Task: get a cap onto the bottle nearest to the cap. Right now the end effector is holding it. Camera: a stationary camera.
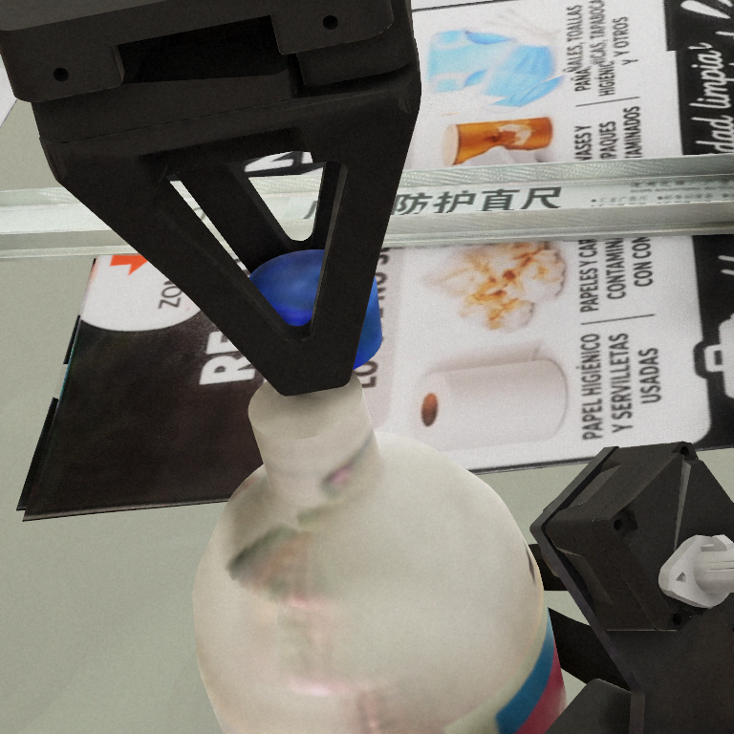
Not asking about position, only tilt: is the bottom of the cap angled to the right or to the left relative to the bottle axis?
Left
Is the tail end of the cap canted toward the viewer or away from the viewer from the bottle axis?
Away
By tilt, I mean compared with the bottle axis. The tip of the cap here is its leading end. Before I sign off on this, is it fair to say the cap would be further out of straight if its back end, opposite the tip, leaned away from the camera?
Yes
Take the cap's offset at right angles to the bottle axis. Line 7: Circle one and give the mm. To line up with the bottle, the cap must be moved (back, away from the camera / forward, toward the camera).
Forward, toward the camera, 11.8 mm
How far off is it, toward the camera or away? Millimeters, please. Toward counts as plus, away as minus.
-11.8 mm
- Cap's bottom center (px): (315, 342)
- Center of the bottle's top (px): (305, 400)
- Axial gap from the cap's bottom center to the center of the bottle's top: 4.8 mm
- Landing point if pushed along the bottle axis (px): (320, 360)
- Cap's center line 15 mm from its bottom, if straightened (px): (299, 285)
